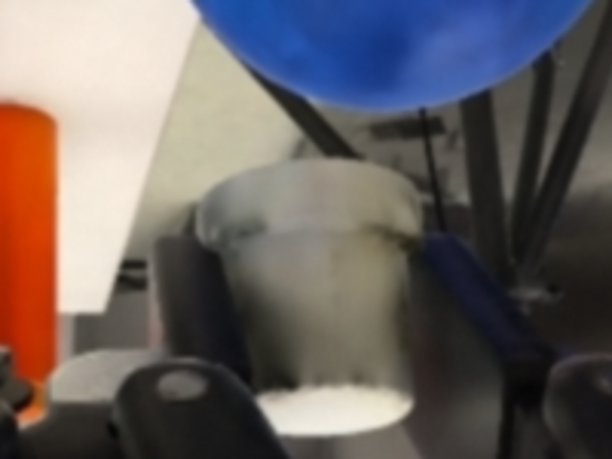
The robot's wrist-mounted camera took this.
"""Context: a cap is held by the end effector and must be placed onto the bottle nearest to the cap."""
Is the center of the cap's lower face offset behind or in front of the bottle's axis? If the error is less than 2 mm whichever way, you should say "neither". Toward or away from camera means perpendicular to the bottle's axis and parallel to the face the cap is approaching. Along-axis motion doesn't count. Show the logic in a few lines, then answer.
Leading end at [305, 205], bottle at [421, 91]
Gap along the axis ≈ 15.9 mm
Pushed straight on, it lands at [297, 82]
Its miss has a component of 20.7 px toward the viewer
Scale that way ≈ 3.48 px/mm
Offset = 20.7 / 3.48 = 5.9 mm
Final answer: In front
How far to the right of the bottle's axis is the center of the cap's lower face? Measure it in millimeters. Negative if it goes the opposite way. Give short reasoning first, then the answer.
Leading end at [305, 205], bottle at [421, 91]
Gap along the axis ≈ 15.9 mm
Pushed straight on, it lands at [297, 82]
Its miss has a component of 122.3 px to the left
Scale that way ≈ 8.49 px/mm
Offset = 122.3 / 8.49 = 14.4 mm
Final answer: -14.4
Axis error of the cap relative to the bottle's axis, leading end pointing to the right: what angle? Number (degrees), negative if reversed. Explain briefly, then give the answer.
Leading end at [305, 205]
20 mm back along its center line: [319, 370]
If it were straight, that would be at [316, 373]
The difference has a component of 3.6 px to the right
At about 9.2 px/mm, that's 3.6 / 9.2 = 0.4 mm
Its back end leans asin(0.4 / 20) = 1° that way, so its leading end points to the left
Final answer: -1
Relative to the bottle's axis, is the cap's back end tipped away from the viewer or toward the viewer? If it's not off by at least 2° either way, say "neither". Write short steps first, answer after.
Leading end at [305, 205]
20 mm back along its center line: [319, 370]
If it were straight, that would be at [316, 373]
The difference has a component of 3.0 px toward the viewer
At about 2.22 px/mm, that's 3.0 / 2.22 = 1.4 mm
Its back end leans asin(1.4 / 20) = 4° that way, so its leading end points away from the viewer
Final answer: Toward
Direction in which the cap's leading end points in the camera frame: [0.01, -0.90, 0.43]
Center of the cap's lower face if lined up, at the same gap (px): [433, 213]
